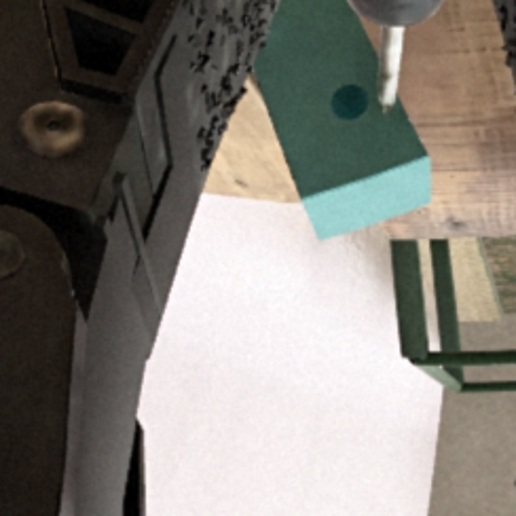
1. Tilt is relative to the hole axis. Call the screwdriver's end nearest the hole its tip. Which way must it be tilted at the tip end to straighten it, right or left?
right
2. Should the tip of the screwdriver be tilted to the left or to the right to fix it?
The tip should be tilted to the right.
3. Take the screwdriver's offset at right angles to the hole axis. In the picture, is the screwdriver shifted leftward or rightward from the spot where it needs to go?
It's shifted rightward.
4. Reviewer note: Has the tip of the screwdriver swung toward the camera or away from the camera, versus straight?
The tip has swung 2° away from the camera.
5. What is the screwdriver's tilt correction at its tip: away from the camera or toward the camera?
The tip needs 2° toward the camera.
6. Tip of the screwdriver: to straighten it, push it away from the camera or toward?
Toward
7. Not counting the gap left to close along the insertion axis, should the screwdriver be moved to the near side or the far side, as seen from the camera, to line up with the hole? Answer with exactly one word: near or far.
far
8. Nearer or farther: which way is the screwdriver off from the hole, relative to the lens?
Nearer
